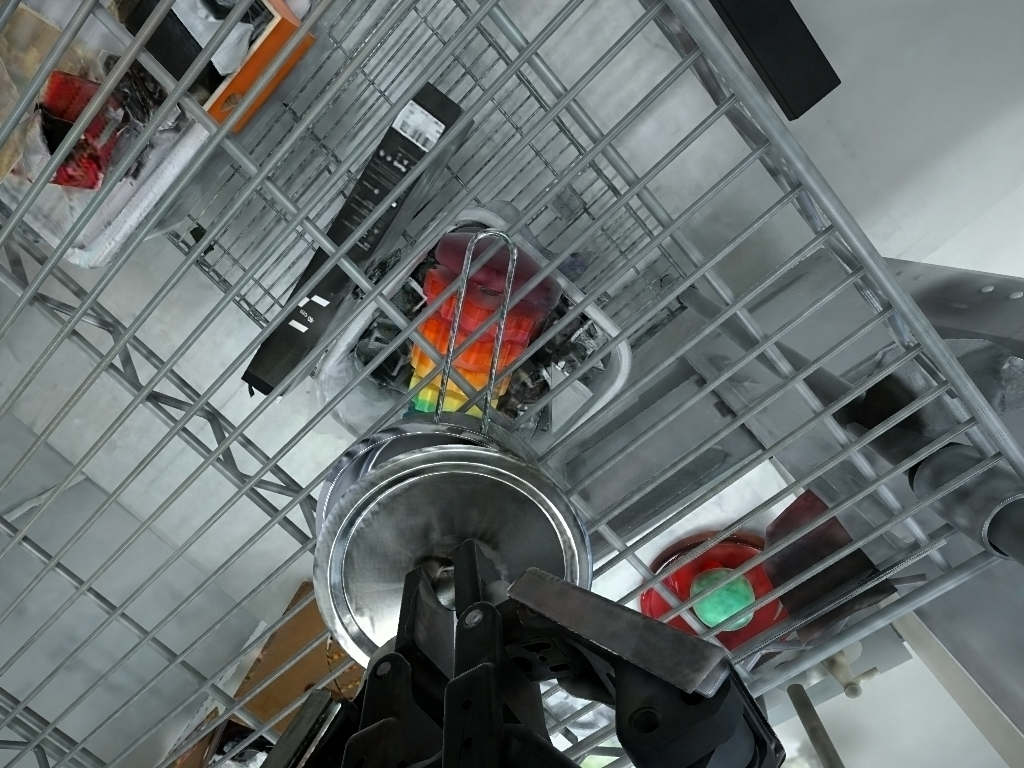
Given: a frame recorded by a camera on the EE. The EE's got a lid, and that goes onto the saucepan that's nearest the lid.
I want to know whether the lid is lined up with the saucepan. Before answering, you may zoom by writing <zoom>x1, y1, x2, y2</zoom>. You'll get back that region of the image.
<zoom>60, 198, 630, 768</zoom>
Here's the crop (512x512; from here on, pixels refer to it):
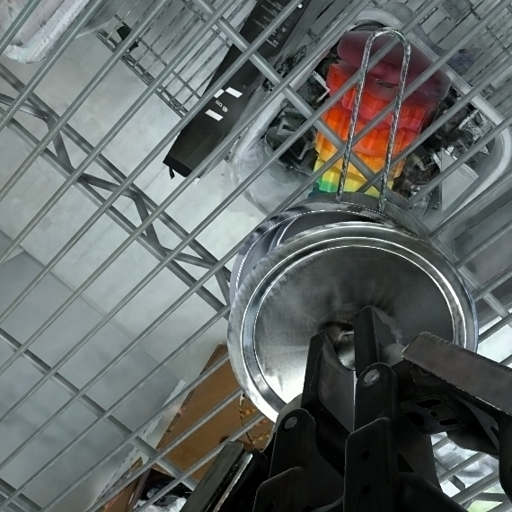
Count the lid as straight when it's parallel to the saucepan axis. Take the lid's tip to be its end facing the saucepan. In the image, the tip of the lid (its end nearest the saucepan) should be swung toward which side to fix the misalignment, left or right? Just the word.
right
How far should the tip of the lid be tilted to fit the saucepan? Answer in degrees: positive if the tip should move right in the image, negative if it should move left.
+6°
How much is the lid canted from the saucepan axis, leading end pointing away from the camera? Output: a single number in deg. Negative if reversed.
8
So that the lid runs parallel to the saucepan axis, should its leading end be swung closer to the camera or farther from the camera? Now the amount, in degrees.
closer, 8°
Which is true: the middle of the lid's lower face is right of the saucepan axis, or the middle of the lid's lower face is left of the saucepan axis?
right
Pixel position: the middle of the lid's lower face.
[355, 338]
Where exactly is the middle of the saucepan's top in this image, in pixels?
[338, 307]
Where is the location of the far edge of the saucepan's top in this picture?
[313, 393]
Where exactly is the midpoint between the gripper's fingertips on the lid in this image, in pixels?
[351, 339]
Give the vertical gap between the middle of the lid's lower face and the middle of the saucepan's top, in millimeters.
19.0 mm
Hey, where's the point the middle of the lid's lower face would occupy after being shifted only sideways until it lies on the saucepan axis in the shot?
[329, 335]
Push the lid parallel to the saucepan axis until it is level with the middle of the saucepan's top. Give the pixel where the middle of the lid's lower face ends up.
[362, 310]
